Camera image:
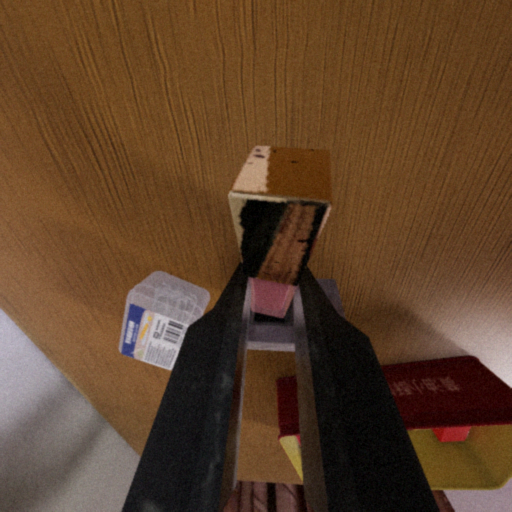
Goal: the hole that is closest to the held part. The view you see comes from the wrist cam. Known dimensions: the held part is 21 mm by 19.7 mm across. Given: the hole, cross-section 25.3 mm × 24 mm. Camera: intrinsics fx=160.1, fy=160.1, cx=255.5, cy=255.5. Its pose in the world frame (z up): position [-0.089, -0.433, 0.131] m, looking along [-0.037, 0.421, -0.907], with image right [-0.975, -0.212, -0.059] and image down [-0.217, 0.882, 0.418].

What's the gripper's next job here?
Roll the held part 10 deg anticlockwise, as seen from its rear end. Then slide it straight in.
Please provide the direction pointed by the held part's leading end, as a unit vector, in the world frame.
[-0.19, 0.84, -0.51]
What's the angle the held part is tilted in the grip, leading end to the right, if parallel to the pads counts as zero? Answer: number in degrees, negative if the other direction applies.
0
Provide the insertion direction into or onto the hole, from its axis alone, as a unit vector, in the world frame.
[-0.20, 0.85, -0.49]
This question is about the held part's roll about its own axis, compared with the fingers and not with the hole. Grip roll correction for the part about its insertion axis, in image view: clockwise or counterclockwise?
counterclockwise
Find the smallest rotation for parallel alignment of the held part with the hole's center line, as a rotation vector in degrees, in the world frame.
[1, 0, 0]
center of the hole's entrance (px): (270, 302)
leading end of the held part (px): (270, 298)
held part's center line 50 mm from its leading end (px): (275, 251)
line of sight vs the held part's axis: 20 deg
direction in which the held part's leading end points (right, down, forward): [0.03, 0.57, 0.82]
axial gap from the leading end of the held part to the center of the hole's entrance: 6 mm
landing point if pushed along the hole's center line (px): (269, 302)
